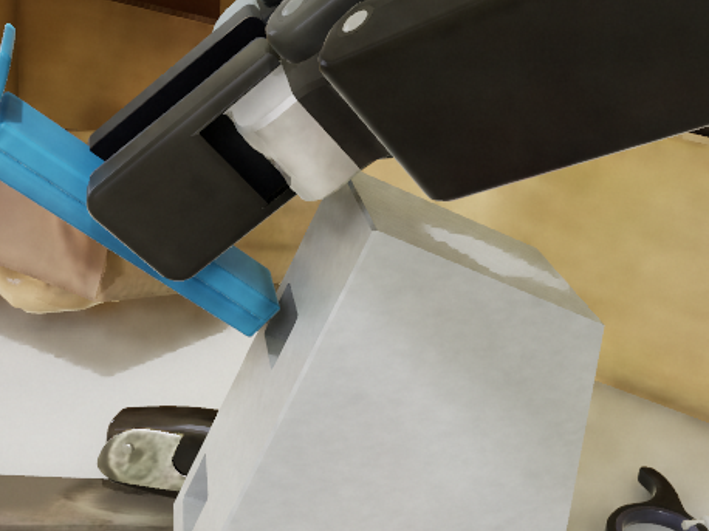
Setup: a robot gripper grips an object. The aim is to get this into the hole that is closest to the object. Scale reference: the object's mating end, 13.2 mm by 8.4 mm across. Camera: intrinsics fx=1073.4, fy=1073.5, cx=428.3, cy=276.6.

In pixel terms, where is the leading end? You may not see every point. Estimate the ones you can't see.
(261, 304)
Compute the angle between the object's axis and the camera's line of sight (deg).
64°
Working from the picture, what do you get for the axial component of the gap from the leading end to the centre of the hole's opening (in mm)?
3 mm
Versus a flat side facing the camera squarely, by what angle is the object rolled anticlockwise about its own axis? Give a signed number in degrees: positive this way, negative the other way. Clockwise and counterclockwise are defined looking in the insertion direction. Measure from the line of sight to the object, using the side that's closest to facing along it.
-22
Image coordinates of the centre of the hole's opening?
(280, 324)
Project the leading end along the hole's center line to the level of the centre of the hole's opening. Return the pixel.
(276, 309)
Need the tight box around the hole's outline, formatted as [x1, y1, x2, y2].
[263, 280, 298, 371]
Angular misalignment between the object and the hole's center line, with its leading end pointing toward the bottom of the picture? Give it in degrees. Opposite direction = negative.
12
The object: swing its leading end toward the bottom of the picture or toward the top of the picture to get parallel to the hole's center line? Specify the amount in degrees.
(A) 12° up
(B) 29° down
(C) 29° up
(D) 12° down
A
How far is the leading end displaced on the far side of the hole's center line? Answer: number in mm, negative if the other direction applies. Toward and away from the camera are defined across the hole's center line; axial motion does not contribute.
7
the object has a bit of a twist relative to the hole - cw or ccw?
cw
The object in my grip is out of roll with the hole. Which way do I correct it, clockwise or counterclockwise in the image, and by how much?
Counterclockwise, by 6°.
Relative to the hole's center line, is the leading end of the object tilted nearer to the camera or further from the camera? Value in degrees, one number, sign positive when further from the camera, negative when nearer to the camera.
14
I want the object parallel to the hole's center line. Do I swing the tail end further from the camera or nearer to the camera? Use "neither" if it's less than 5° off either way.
Further
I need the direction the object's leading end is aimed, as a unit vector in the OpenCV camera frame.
[0.66, 0.52, 0.54]
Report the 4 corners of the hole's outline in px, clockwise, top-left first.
(289, 280), (298, 316), (271, 371), (263, 332)
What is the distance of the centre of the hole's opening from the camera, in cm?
18.8 cm
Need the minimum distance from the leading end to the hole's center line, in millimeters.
7 mm
